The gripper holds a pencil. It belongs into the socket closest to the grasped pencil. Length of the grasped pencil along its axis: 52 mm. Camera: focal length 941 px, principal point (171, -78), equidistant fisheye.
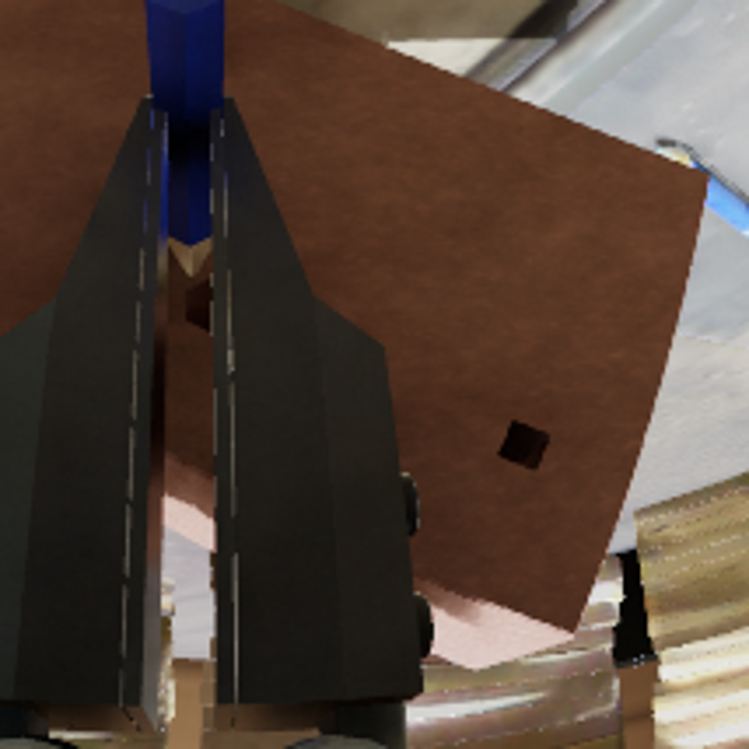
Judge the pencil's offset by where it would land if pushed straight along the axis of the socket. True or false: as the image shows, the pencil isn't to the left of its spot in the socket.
False

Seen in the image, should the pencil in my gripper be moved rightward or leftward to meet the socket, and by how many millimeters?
Rightward, 3.3 mm

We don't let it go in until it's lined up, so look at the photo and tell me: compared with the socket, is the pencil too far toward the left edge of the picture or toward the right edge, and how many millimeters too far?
Toward the left edge, 3.3 mm

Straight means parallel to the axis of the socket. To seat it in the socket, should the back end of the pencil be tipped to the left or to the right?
right

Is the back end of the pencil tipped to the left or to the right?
left

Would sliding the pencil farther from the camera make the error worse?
Yes

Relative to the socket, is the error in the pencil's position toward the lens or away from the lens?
Away from the lens

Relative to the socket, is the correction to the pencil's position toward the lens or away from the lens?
Toward the lens
